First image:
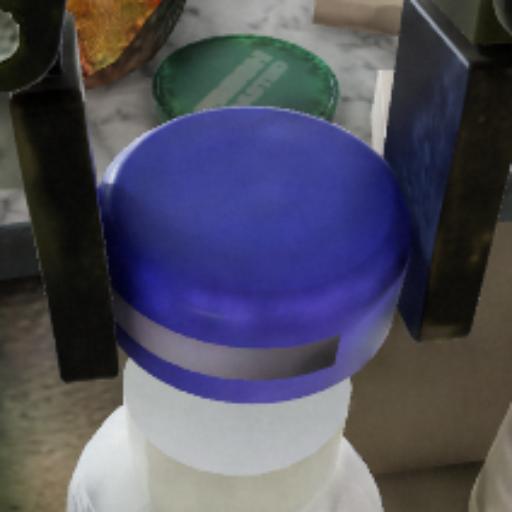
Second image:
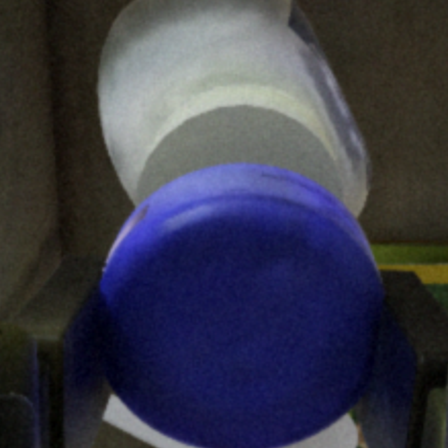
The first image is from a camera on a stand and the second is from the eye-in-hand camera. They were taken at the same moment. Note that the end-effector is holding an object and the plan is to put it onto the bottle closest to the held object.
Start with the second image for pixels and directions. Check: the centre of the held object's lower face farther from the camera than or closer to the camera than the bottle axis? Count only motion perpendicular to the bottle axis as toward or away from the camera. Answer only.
Farther

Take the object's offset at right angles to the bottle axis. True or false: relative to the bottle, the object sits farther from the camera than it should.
True

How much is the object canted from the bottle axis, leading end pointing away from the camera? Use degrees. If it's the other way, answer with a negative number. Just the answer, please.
-1

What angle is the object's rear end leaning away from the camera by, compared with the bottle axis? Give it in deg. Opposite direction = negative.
1
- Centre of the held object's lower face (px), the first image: [249, 291]
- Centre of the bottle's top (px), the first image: [237, 379]
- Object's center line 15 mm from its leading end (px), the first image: [255, 207]
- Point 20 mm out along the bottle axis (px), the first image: [242, 292]
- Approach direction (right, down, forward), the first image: [-0.03, 0.62, 0.78]
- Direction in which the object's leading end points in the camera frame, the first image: [-0.04, 0.61, 0.79]
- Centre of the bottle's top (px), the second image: [239, 210]
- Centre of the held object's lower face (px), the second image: [239, 288]
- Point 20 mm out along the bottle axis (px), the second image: [239, 255]
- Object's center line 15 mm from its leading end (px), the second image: [239, 338]
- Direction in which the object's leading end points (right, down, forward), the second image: [0.05, -0.50, 0.87]
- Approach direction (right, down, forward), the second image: [0.05, -0.49, 0.87]
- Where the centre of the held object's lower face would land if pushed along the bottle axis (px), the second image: [238, 230]
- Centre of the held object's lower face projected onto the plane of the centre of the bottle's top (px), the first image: [242, 397]

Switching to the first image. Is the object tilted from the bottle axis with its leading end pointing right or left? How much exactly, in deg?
0 degrees
